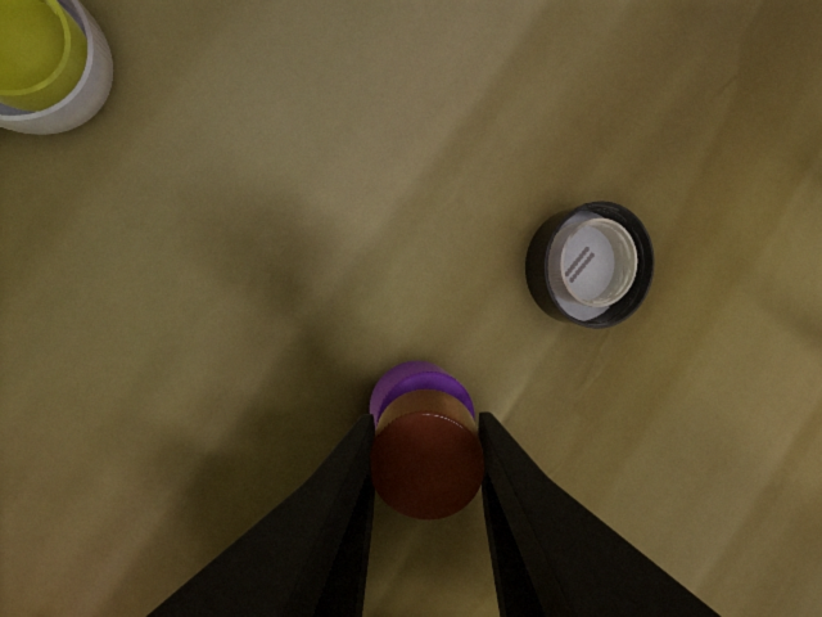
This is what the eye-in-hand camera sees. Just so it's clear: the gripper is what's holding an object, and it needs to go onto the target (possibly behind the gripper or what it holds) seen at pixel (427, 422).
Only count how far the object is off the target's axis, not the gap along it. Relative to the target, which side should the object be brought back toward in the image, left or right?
Right

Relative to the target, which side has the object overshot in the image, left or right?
Left

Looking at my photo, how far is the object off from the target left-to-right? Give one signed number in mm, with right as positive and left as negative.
-1.9 mm

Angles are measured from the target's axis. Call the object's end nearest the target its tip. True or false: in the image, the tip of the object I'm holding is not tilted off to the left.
True

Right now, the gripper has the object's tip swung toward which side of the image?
Right

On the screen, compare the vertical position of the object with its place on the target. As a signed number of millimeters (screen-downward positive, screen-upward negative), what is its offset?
+2.3 mm

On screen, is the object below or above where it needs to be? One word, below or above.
below

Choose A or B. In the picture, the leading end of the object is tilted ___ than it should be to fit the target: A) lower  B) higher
B

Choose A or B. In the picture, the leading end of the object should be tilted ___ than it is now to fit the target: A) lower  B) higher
A
